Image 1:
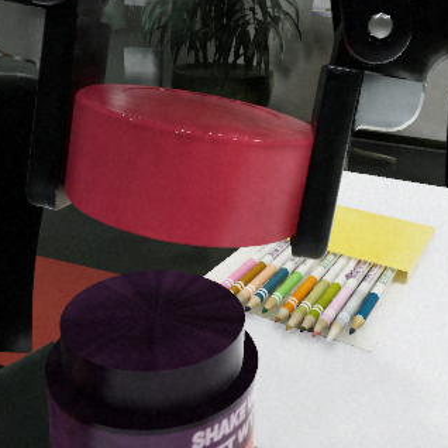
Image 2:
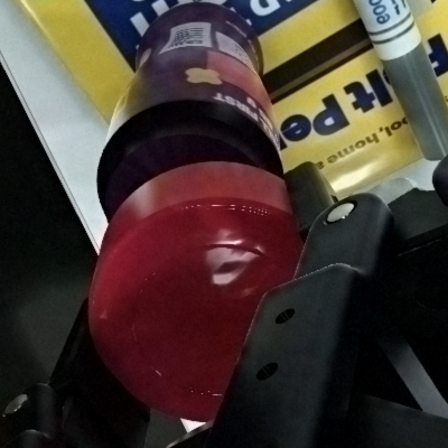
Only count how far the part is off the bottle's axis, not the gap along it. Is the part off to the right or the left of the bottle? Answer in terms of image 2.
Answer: It's off to the right.
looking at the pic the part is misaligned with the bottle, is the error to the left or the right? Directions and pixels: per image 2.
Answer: to the right
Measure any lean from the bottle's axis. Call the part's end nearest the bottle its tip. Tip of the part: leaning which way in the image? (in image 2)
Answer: Left
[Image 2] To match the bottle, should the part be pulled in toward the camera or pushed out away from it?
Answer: Pushed out
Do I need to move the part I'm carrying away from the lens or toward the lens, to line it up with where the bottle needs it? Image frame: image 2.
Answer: I need to move it away from the lens.
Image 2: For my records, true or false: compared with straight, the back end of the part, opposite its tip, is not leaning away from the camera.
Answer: True
